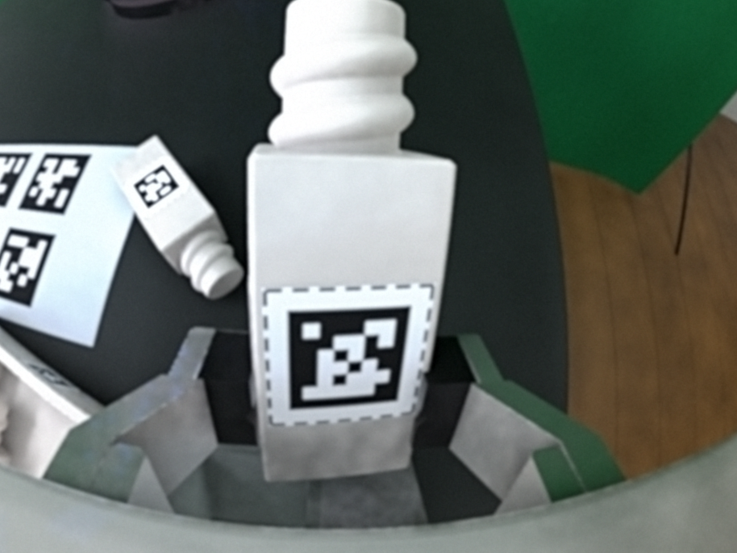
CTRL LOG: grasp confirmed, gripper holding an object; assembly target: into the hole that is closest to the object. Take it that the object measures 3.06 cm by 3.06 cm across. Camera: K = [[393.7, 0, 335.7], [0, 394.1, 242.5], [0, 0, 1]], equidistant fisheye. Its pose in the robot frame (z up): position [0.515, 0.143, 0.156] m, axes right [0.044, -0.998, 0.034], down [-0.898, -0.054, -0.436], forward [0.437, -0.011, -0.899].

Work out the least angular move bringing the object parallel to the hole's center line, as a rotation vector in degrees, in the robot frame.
[0, 9, -1]

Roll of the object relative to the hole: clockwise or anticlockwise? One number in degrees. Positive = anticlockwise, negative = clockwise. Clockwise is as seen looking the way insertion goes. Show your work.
Across its leading end, its midline runs from (263, 434) to (389, 424)
Matched to the hole, that would run from (264, 426) to (391, 431)
So it's rolled about 10° anticlockwise
Answer: 10

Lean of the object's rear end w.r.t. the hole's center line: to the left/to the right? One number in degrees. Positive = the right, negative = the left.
-2

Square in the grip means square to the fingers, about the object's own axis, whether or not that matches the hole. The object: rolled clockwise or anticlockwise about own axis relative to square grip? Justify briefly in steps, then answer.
Across its leading end, its midline runs from (263, 434) to (389, 424)
Square in the fingers, that would run from (264, 427) to (391, 430)
So it's rolled about 8° anticlockwise
Answer: anticlockwise

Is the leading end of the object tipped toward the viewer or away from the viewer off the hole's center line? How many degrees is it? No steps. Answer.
away, 9 degrees

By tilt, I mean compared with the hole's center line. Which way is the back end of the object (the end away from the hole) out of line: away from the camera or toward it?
Toward it

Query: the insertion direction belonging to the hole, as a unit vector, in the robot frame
[-0.83, 0.00, -0.55]

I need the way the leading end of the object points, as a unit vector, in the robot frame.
[-0.74, -0.01, -0.67]

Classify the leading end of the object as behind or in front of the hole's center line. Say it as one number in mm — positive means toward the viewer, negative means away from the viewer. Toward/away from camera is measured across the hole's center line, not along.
-0.1

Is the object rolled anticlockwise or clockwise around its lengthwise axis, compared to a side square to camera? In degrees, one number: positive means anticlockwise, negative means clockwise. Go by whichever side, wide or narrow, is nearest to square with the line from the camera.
10

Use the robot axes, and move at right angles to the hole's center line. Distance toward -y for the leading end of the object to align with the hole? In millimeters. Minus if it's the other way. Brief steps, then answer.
Move to the right ≈ -20.8 mm, along [0.06, -0.99, -0.10]
Move away from the viewer ≈ -0.1 mm, along [0.55, 0.11, -0.83]
y: -20.8 × -0.99 + -0.1 × 0.11 = 20.6 mm
Answer: -20.6

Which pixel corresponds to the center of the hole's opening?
(243, 492)

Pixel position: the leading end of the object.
(328, 430)

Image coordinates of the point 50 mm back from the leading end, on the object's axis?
(337, 219)

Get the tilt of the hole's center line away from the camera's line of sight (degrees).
46 degrees

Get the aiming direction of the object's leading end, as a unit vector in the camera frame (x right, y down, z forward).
[-0.04, 0.96, 0.28]

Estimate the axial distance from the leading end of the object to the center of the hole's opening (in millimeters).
20.9 mm

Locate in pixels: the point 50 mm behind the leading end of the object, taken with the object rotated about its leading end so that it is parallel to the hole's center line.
(340, 214)

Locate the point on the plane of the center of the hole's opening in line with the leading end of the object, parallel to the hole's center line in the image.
(324, 493)
